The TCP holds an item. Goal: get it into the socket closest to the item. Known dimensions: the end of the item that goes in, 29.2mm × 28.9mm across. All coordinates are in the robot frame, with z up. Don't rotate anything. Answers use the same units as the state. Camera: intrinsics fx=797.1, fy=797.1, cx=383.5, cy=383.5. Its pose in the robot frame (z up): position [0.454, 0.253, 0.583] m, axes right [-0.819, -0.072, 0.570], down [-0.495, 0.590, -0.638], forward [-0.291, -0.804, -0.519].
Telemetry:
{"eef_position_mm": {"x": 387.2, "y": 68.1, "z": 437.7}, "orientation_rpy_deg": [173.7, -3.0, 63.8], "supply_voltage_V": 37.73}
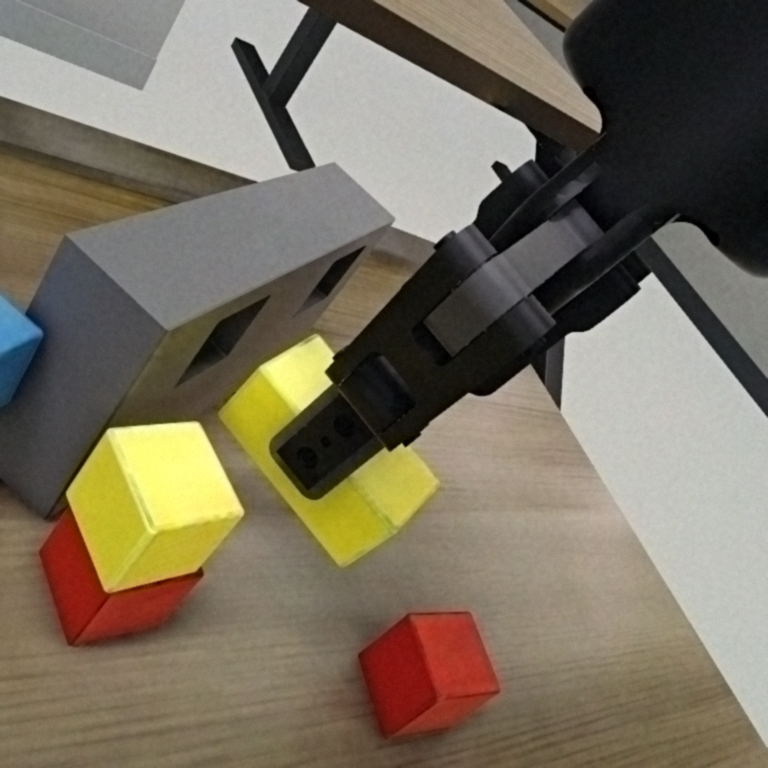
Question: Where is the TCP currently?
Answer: {"x": 387.2, "y": 68.1, "z": 437.7}
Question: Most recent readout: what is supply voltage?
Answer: 37.73 V
